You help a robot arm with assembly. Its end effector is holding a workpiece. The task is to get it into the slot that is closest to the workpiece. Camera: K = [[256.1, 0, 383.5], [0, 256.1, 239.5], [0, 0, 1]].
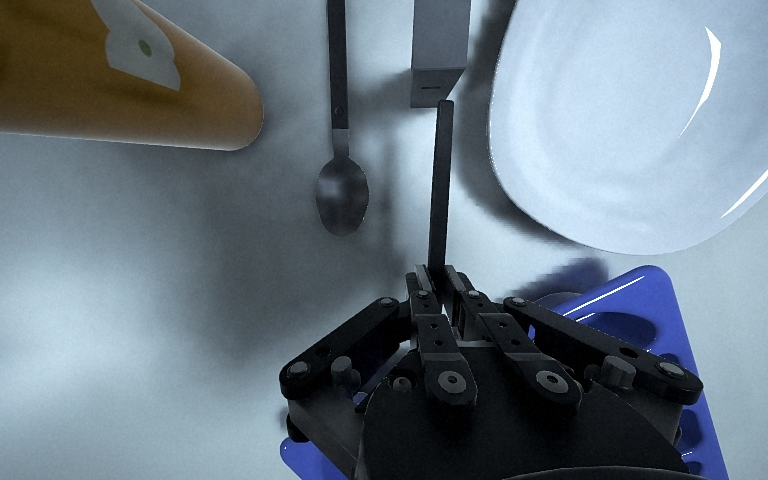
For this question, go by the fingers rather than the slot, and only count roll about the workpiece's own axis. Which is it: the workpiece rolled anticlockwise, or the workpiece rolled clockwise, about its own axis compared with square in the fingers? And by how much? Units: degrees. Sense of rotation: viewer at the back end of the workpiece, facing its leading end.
Clockwise, 21°

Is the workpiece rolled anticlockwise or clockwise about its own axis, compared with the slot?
Clockwise
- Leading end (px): (446, 99)
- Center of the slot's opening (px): (431, 87)
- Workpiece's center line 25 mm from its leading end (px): (442, 150)
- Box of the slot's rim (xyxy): [421, 86, 441, 89]
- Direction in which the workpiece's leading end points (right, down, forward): [0.00, -0.96, -0.28]

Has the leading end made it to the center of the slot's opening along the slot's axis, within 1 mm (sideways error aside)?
No
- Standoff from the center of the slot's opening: 6.7 mm
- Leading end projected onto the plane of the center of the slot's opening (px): (446, 85)
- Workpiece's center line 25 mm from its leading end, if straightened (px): (443, 150)
